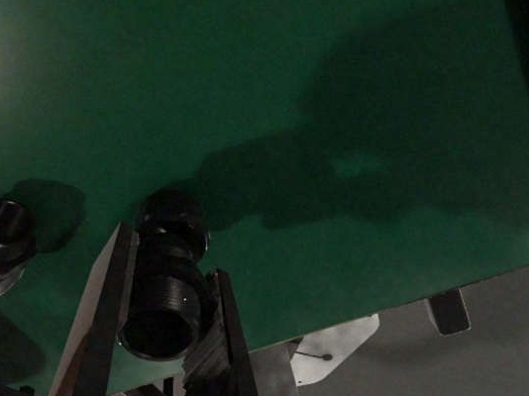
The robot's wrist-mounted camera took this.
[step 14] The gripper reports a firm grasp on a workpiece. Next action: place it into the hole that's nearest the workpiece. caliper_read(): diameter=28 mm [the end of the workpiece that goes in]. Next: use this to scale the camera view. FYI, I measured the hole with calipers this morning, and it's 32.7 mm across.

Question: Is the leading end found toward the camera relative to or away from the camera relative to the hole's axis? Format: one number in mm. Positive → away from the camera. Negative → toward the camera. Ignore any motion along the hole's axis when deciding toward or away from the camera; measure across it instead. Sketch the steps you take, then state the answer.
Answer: Leading end at [164, 248], hole at [169, 245]
Gap along the axis ≈ 5.3 mm
Pushed straight in, it lands at [164, 240]
Its miss has a component of 4.6 px toward the camera
Scale that way ≈ 1.44 px/mm
Offset = 4.6 / 1.44 = 3.2 mm
=> -3.2
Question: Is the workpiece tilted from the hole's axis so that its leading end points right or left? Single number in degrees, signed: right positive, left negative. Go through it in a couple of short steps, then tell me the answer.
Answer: Leading end at [164, 248]
30 mm back along its center line: [160, 300]
If it were straight, that would be at [160, 303]
The difference has a component of 0.2 px left
At about 2.39 px/mm, that's 0.2 / 2.39 = 0.1 mm
Its back end leans asin(0.1 / 30) = 0° that way
=> 0
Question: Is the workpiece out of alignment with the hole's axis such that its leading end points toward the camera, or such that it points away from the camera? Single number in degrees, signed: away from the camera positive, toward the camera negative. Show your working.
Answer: Leading end at [164, 248]
30 mm back along its center line: [160, 300]
If it were straight, that would be at [160, 303]
The difference has a component of 2.9 px toward the camera
At about 1.58 px/mm, that's 2.9 / 1.58 = 1.8 mm
Its back end leans asin(1.8 / 30) = 3° that way, so its leading end points away from the camera
=> +3
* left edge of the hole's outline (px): [137, 243]
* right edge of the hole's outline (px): [202, 247]
